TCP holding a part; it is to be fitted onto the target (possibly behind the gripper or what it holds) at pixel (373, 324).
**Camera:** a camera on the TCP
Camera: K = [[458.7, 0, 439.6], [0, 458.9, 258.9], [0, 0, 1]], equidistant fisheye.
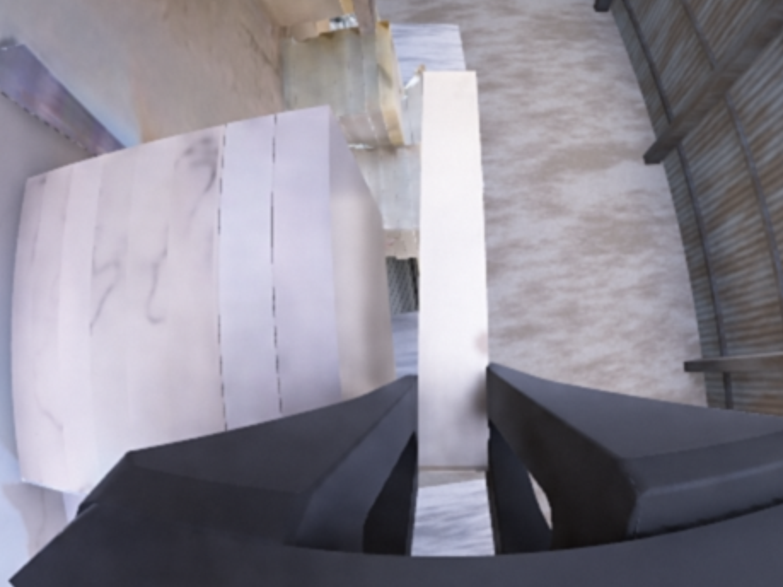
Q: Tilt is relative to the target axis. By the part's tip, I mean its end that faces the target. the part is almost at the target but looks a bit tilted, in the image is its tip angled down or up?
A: its tip is angled up.

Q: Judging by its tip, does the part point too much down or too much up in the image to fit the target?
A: up

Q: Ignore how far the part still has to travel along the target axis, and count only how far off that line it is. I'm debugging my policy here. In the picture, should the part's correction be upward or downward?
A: Downward

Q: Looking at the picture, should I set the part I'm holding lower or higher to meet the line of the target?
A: lower

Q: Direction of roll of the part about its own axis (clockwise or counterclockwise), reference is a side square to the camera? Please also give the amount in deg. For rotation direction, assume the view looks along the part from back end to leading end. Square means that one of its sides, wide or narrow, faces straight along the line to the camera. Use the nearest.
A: 14° clockwise

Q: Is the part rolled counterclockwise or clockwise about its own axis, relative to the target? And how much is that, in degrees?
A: 8° clockwise

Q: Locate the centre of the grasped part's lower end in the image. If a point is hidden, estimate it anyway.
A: (428, 303)

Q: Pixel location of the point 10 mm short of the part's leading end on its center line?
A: (459, 302)

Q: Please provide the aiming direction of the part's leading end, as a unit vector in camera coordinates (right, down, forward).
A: [-1.00, 0.01, 0.01]

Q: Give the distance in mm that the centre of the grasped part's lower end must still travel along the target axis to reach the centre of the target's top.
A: 19 mm

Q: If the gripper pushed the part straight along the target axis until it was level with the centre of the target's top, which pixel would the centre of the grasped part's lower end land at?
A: (371, 308)

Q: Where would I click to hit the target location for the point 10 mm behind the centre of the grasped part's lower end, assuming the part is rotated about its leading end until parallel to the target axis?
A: (459, 299)
